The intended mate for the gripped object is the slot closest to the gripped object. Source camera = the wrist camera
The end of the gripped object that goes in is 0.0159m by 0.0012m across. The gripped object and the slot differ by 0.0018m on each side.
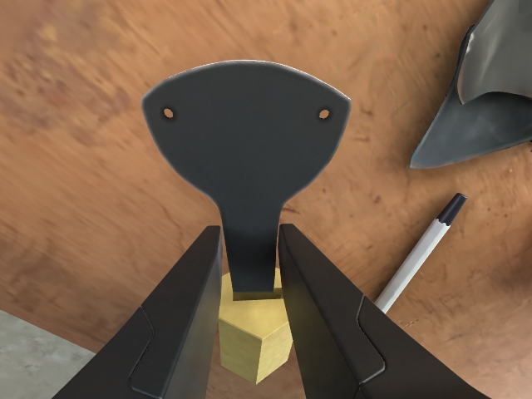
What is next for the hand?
Swing the gripped object's tail end 5° to the right and 7° toward the viewer, pivoting on its leading end. Roll it 6° anticlockwise, as seen from its tail end. Move the gripped object 2 mm to the right and 5 mm away from the viewer. Then slide it straight in.
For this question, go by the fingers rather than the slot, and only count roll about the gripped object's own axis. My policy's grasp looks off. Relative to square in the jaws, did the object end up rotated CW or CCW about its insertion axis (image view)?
CW
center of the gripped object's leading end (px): [253, 290]
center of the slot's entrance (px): [258, 294]
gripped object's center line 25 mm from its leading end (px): [250, 235]
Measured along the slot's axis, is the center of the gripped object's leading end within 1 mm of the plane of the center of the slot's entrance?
no
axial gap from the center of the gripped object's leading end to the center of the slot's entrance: 9 mm
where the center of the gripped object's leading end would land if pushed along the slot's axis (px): [252, 305]
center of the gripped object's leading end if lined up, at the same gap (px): [259, 279]
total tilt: 9°
